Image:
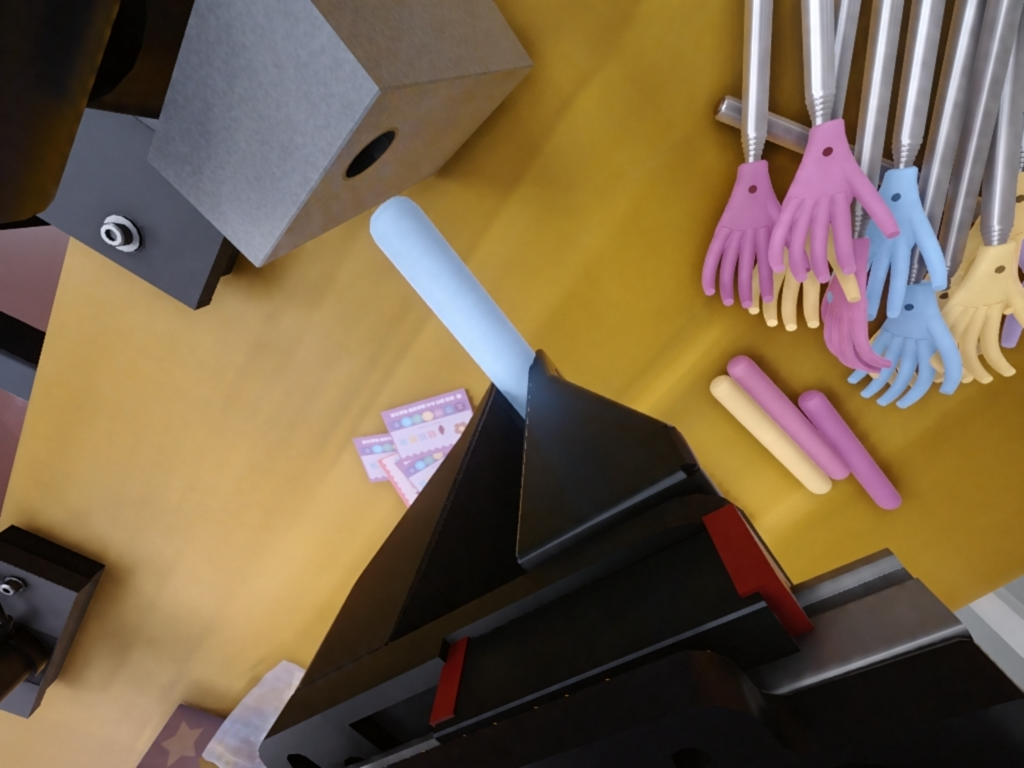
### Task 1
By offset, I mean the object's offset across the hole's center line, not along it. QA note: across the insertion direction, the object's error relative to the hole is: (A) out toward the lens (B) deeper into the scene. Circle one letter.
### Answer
A

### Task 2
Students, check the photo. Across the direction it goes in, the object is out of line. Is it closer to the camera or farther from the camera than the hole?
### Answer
Closer

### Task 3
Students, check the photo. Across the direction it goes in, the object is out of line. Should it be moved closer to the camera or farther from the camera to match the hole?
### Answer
Farther

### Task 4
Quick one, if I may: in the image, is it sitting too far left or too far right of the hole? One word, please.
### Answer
left

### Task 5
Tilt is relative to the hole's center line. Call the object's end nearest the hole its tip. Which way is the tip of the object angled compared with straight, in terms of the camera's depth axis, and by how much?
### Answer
Away from the camera, 3°

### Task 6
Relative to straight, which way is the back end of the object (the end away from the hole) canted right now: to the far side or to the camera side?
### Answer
Camera side

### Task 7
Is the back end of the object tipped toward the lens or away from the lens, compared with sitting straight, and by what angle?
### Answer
Toward the lens, 3°
